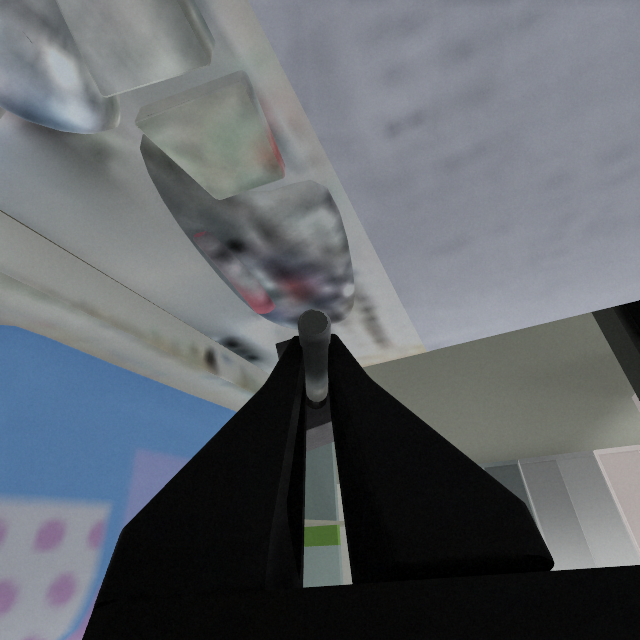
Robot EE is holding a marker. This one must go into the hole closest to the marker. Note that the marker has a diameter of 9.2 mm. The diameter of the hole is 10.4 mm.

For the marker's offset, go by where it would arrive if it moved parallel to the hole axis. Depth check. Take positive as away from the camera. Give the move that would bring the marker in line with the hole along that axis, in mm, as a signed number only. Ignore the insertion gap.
+2
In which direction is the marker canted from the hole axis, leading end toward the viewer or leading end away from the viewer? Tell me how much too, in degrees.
Away, 4°
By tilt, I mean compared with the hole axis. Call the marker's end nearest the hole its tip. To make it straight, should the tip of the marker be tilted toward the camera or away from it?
The tip should be tilted 4° toward the camera.
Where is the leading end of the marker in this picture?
(316, 392)
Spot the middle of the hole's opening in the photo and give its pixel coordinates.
(316, 398)
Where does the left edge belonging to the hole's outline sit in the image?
(305, 398)
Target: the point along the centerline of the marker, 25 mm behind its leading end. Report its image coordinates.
(316, 372)
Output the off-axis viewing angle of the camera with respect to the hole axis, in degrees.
19°
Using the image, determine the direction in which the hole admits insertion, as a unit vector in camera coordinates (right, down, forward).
[-0.01, 0.53, 0.85]
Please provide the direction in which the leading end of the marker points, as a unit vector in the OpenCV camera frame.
[0.00, 0.47, 0.88]
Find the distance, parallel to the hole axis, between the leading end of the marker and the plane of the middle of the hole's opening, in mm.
15 mm
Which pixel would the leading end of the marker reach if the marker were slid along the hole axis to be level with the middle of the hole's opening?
(316, 403)
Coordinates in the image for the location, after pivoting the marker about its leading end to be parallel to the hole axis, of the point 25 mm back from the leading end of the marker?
(316, 368)
